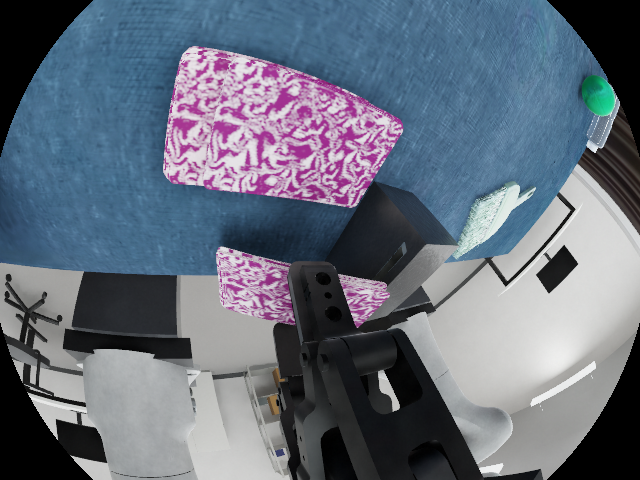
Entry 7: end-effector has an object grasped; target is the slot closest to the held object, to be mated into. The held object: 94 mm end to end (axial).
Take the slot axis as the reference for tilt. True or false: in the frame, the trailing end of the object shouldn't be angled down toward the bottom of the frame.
False

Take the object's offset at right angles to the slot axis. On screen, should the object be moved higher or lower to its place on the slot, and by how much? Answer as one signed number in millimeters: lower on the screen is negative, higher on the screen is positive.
+19.3 mm

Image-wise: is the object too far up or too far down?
Too far down

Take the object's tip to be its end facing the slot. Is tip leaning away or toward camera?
toward
